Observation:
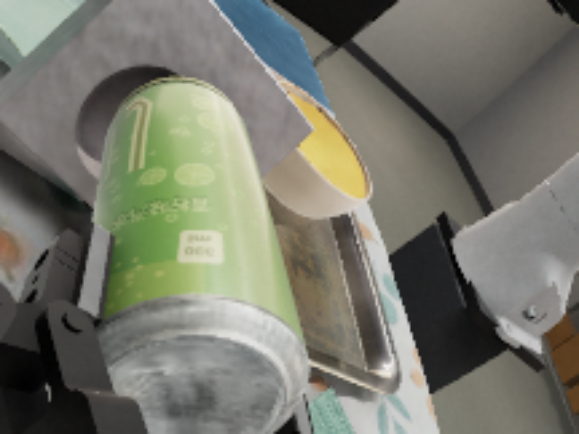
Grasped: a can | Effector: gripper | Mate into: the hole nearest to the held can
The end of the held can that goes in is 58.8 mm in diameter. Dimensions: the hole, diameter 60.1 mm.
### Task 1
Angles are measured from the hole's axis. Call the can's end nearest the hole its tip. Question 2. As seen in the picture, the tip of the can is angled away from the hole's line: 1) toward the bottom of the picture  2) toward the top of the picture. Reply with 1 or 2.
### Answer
2

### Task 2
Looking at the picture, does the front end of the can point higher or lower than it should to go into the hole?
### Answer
higher

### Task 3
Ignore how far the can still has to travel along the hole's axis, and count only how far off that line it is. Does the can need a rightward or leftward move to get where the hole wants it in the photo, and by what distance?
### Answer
Leftward, 10 mm

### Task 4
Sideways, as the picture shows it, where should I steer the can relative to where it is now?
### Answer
Further left

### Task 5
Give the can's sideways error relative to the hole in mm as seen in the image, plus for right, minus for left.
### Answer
+10 mm

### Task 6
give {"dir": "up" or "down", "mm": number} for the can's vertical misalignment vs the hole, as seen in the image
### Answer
{"dir": "up", "mm": 4}

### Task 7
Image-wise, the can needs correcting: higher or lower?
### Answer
Lower

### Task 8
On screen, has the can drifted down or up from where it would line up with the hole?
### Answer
Up

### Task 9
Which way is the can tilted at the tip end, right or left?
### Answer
Right

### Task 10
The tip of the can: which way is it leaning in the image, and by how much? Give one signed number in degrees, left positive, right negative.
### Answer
-14°

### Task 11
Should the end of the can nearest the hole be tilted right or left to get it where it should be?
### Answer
left
